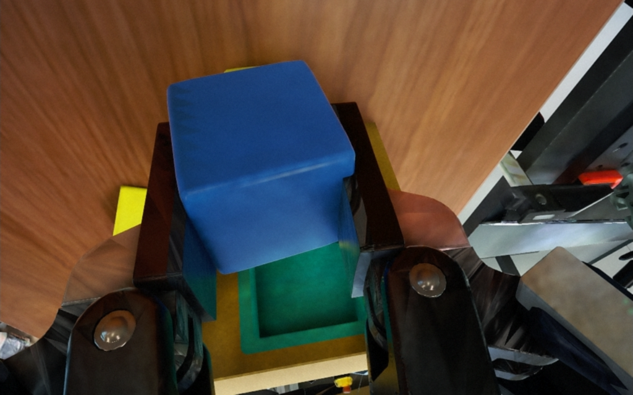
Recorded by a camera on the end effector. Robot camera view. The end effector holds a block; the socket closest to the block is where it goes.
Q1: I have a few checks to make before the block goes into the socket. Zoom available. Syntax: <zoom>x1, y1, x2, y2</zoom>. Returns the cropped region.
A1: <zoom>130, 55, 470, 395</zoom>
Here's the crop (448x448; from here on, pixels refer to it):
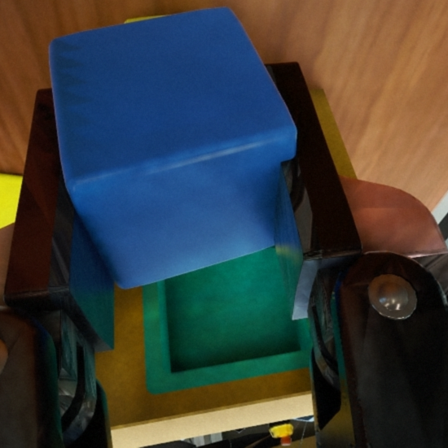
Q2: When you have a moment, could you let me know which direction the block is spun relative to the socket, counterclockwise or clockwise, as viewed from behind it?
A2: Counterclockwise
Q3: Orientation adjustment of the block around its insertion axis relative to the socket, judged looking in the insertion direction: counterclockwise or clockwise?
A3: clockwise
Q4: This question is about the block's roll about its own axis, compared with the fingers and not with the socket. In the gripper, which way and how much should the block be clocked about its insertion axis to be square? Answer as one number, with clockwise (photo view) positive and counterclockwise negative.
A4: 9°
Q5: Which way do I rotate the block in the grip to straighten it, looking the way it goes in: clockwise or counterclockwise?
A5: clockwise
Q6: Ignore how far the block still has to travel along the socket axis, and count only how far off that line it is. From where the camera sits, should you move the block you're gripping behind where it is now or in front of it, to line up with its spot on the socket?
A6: In front
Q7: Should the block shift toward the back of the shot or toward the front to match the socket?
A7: Toward the front
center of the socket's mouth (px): x=228, y=288
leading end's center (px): x=183, y=201
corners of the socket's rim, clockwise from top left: x=154, y=236, x=281, y=218, x=313, y=348, x=162, y=374
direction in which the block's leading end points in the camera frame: [0.00, 0.59, 0.81]
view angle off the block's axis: 35°
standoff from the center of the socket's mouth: 35 mm
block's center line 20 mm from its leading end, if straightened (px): x=170, y=131
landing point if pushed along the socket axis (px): x=197, y=275
